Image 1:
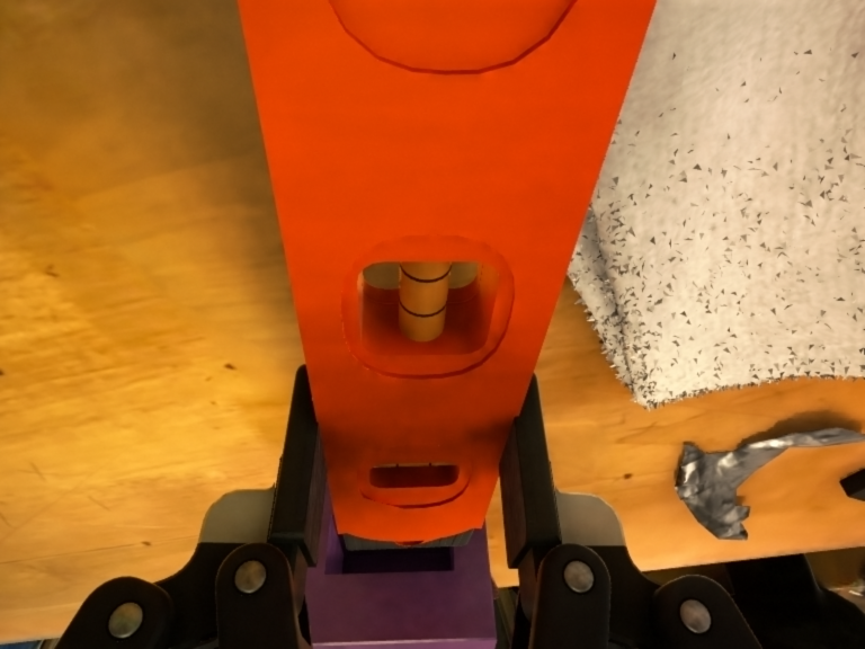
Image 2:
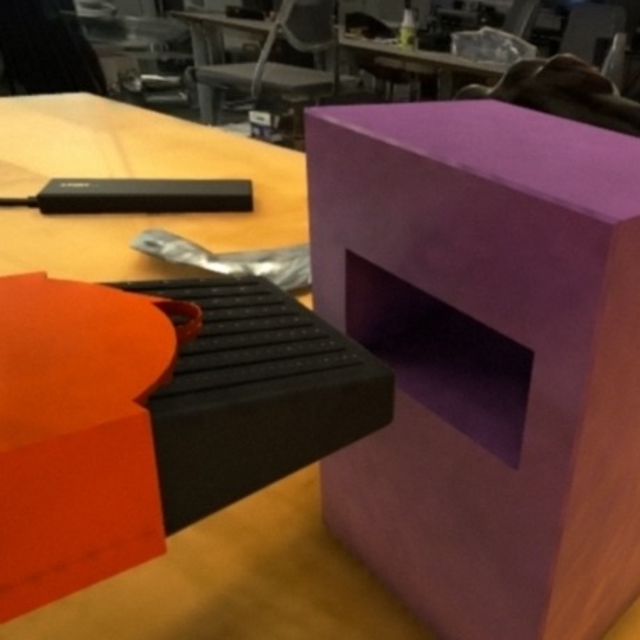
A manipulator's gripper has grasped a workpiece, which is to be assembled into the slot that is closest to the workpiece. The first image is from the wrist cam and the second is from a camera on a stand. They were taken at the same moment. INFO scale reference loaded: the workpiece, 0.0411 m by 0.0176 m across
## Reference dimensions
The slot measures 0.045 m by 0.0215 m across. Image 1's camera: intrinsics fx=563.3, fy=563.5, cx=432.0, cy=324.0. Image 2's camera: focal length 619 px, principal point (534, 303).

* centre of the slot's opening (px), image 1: (390, 541)
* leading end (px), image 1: (407, 536)
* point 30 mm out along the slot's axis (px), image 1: (385, 503)
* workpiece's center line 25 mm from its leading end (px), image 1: (409, 506)
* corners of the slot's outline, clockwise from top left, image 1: (330, 514), (452, 511), (455, 570), (324, 574)
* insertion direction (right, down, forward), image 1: [0.01, 0.69, 0.73]
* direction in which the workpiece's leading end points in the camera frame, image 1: [-0.06, 0.65, 0.76]
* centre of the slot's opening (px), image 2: (424, 351)
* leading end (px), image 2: (323, 339)
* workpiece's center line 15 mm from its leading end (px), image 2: (220, 366)
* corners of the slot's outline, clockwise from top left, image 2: (344, 247), (534, 351), (518, 472), (346, 351)
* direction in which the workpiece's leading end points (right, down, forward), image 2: [0.69, -0.19, 0.70]
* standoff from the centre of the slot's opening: 14.4 mm
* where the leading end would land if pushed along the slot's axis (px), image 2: (400, 313)
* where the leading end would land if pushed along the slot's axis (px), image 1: (408, 553)
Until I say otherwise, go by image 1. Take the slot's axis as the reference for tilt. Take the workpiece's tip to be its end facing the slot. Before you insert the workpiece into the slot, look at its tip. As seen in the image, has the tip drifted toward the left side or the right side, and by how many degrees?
The left side, 3 degrees
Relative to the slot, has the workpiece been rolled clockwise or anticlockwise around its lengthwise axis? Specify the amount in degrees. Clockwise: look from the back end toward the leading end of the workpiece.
2° anticlockwise
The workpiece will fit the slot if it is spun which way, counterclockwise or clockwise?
clockwise
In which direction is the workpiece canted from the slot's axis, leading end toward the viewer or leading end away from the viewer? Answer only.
away
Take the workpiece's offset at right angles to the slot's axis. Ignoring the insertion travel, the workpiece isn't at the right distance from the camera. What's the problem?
It's too close to the camera.
